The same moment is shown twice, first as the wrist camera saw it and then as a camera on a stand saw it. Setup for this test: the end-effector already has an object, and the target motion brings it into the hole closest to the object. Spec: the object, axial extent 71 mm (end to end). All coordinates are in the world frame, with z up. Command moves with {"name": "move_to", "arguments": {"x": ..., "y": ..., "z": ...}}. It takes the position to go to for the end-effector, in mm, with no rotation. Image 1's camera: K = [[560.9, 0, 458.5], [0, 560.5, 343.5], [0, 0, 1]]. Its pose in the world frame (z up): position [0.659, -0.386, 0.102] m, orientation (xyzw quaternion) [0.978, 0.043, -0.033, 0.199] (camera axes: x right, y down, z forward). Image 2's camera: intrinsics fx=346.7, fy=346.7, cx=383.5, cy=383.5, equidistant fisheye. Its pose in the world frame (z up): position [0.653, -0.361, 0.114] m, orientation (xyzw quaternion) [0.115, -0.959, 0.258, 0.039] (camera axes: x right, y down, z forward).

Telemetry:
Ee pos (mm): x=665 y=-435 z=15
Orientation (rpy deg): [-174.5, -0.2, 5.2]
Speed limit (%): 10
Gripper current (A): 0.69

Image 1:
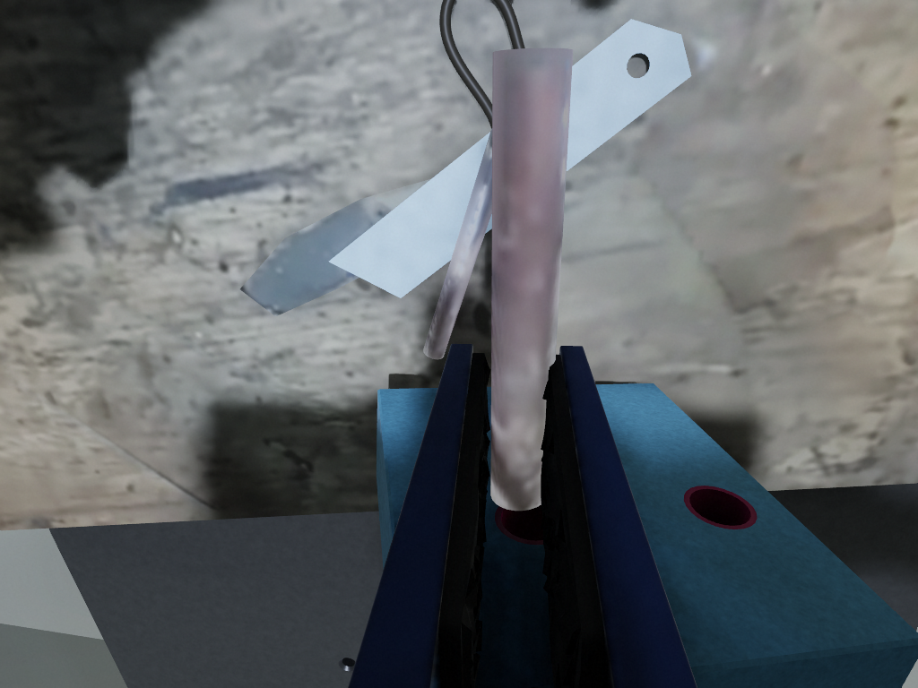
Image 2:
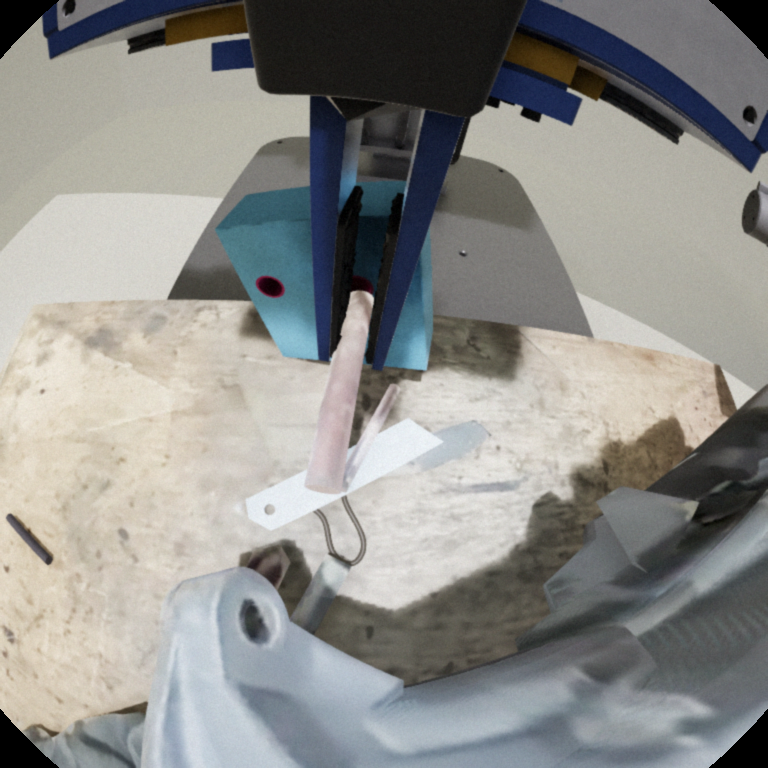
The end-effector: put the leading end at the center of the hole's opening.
{"name": "move_to", "arguments": {"x": 668, "y": -440, "z": 15}}
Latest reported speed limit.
10%
